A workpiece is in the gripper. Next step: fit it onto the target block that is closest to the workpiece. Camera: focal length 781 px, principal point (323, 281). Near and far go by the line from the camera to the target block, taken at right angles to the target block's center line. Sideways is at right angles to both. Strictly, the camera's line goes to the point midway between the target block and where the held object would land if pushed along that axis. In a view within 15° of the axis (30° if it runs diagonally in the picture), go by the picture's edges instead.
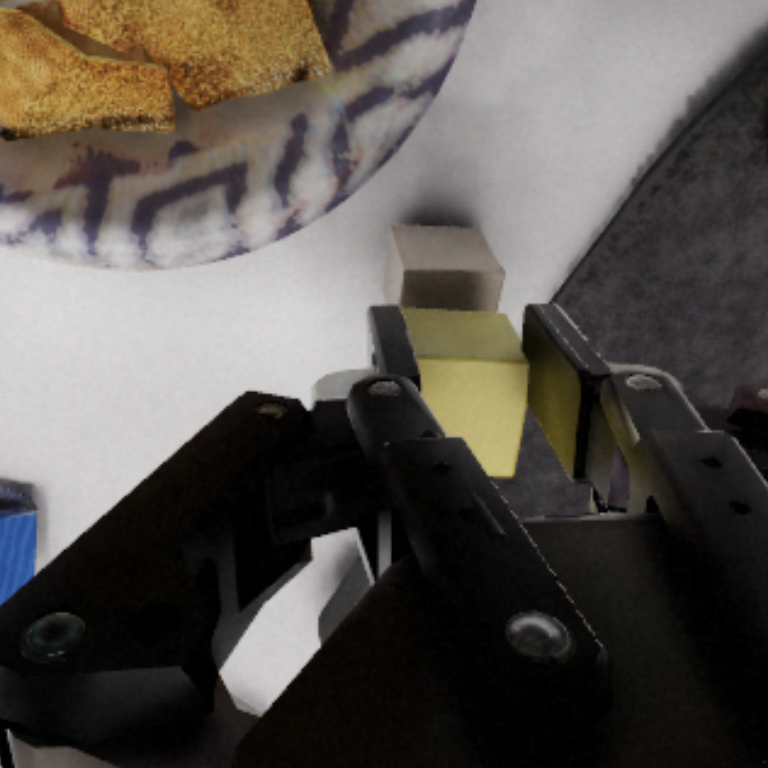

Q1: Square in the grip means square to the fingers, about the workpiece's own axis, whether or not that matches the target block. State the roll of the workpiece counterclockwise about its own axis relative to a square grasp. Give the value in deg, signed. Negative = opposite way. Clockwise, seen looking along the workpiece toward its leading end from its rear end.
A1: -6
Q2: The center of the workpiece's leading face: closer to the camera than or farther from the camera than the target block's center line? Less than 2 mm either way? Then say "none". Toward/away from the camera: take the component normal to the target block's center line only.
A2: Farther
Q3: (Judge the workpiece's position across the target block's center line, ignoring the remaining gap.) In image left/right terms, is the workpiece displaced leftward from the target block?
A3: Yes
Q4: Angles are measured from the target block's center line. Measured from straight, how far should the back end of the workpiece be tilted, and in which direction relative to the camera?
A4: 8°, away from the camera
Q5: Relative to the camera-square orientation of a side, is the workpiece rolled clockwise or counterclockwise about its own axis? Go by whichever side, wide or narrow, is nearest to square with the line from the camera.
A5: Clockwise
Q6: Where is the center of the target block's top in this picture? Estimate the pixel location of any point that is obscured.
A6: (449, 307)
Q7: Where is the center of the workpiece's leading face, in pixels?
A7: (440, 362)
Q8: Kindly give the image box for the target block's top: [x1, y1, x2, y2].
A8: [393, 267, 507, 344]
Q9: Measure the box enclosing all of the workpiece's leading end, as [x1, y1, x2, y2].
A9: [376, 305, 507, 416]
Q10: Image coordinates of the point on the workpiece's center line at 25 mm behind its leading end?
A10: (460, 411)
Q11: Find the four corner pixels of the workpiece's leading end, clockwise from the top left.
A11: (387, 305), (507, 312), (490, 416), (376, 410)
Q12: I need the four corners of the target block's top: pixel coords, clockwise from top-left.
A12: (404, 267), (507, 271), (492, 344), (393, 341)
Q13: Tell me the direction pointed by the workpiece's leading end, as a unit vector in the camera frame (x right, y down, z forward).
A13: [-0.03, -0.34, 0.94]
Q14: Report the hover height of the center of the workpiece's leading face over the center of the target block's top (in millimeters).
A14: 12.9 mm
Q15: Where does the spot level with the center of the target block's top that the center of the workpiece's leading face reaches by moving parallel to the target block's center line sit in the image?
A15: (429, 335)
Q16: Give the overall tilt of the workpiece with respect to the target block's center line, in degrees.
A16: 8°
